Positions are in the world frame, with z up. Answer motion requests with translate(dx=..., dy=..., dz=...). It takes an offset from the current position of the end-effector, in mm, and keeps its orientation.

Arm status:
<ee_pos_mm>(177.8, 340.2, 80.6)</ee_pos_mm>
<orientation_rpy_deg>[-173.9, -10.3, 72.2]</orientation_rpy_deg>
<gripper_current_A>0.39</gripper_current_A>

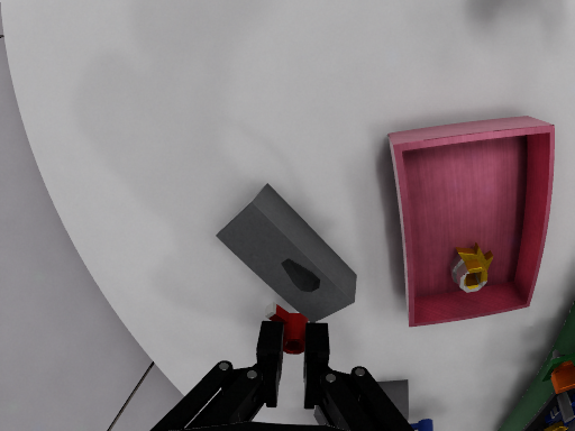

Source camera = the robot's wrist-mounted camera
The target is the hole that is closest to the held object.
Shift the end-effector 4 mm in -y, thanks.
translate(dx=0.0, dy=-4.0, dz=0.0)
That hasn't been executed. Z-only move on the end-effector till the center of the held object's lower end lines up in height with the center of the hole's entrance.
translate(dx=0.0, dy=0.0, dz=-25.5)
